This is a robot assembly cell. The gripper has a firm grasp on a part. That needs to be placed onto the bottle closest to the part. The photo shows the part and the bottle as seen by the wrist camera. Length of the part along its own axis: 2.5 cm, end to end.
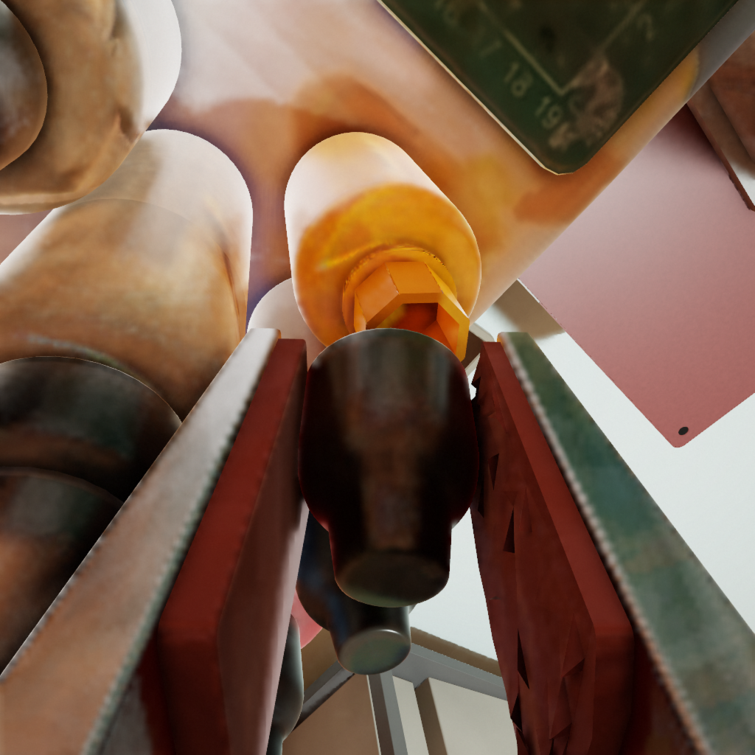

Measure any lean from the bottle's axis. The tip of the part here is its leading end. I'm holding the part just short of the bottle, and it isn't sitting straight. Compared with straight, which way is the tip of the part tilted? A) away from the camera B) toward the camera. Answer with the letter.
B

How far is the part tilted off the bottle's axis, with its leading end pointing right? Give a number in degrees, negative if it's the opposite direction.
12

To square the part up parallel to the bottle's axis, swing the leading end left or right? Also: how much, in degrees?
12° left

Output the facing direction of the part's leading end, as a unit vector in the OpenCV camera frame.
[0.00, -0.67, 0.75]

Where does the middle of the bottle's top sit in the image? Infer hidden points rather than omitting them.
[416, 341]

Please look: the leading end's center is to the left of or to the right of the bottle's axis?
Left

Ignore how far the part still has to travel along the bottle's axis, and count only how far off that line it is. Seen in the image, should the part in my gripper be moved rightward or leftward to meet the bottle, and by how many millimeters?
Rightward, 5.8 mm

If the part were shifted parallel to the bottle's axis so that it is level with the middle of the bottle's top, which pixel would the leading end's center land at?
[371, 345]

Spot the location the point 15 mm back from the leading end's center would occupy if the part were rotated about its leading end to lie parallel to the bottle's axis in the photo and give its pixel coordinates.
[412, 472]

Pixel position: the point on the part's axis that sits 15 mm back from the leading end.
[387, 492]

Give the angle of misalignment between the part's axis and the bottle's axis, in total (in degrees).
14
